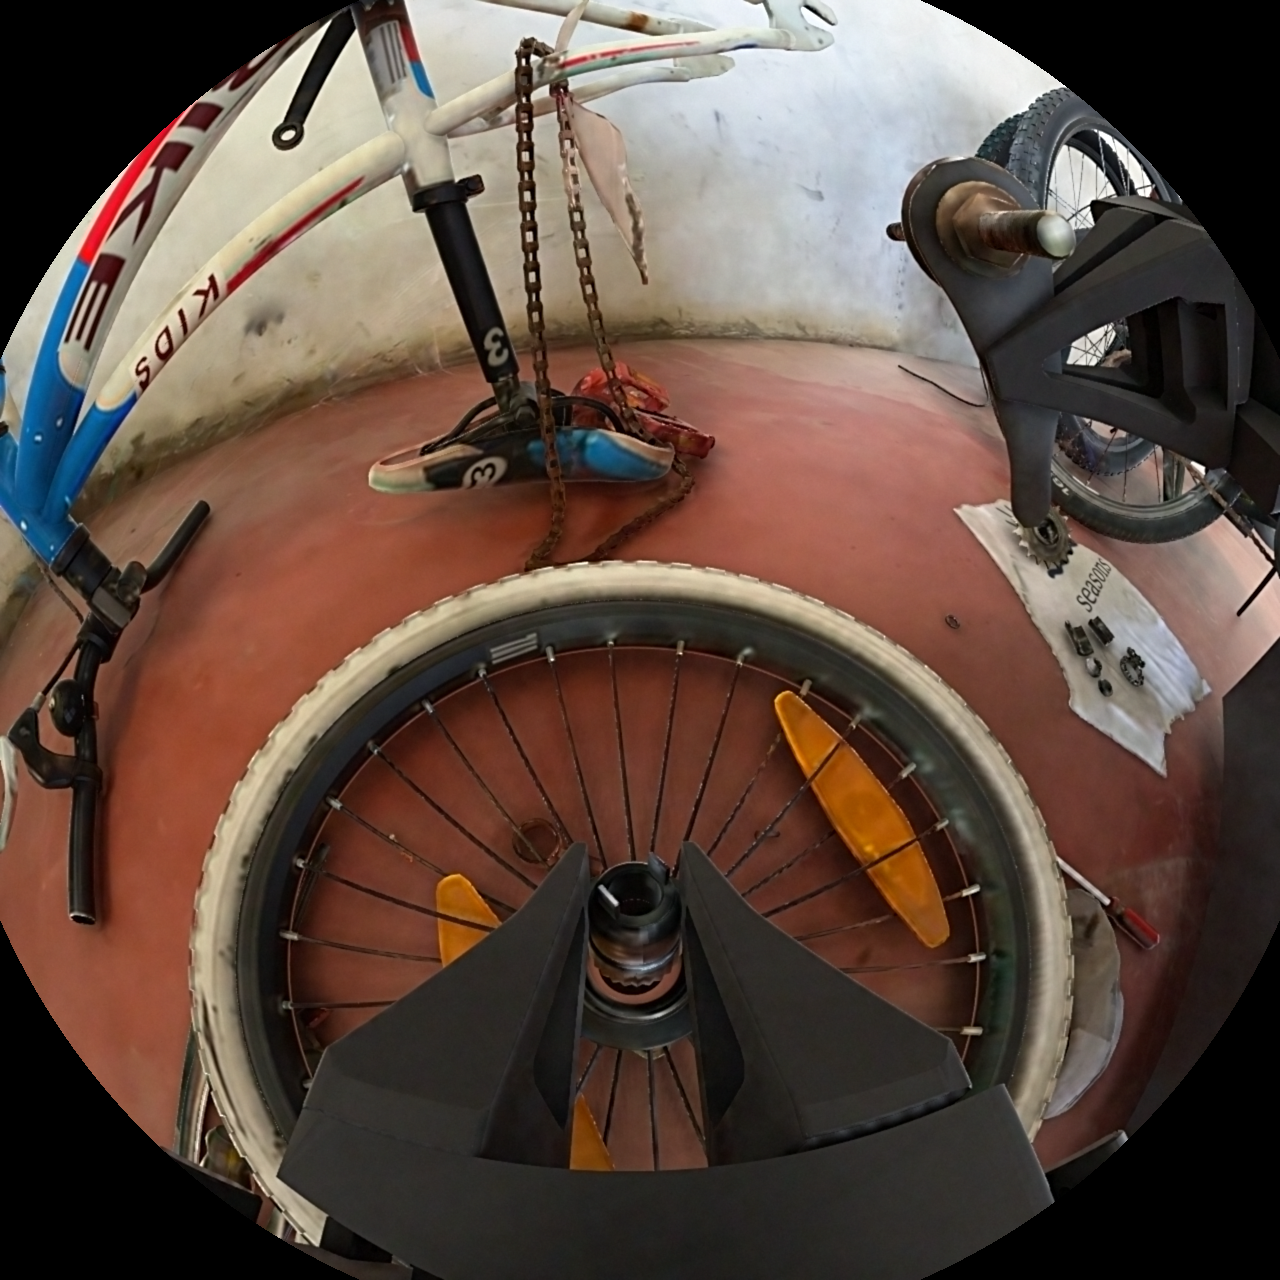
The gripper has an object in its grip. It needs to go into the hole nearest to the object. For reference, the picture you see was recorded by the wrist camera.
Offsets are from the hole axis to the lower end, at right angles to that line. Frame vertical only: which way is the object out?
Toward the top
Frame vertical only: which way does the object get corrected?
Toward the bottom
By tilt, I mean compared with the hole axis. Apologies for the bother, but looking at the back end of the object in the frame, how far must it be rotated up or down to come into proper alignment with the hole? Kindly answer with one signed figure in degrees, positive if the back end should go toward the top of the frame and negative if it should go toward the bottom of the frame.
-21.5°
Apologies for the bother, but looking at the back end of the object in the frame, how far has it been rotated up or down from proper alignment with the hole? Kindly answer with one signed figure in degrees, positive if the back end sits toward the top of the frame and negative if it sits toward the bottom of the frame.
+21.5°
